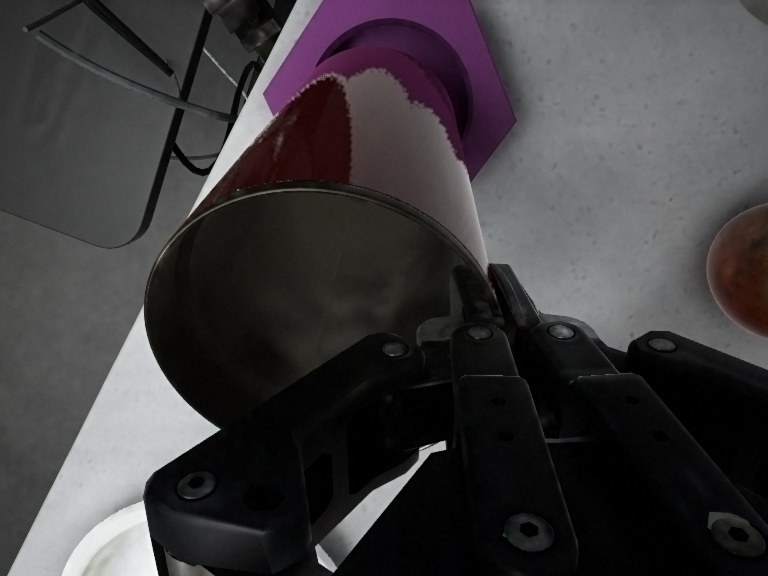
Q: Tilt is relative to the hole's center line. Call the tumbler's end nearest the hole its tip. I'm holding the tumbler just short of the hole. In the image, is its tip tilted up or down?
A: Up

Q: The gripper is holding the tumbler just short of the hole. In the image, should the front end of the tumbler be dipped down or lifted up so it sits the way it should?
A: down

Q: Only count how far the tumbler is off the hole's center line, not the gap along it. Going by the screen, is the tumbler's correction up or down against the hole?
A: The correction is up on the screen.

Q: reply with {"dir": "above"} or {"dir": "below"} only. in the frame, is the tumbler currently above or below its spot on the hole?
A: {"dir": "below"}

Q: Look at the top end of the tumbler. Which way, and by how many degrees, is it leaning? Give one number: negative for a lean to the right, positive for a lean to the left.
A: +3°

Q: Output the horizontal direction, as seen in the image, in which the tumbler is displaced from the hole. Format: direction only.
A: left

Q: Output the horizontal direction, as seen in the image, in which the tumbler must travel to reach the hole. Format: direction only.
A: right

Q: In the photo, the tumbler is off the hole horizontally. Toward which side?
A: The left side
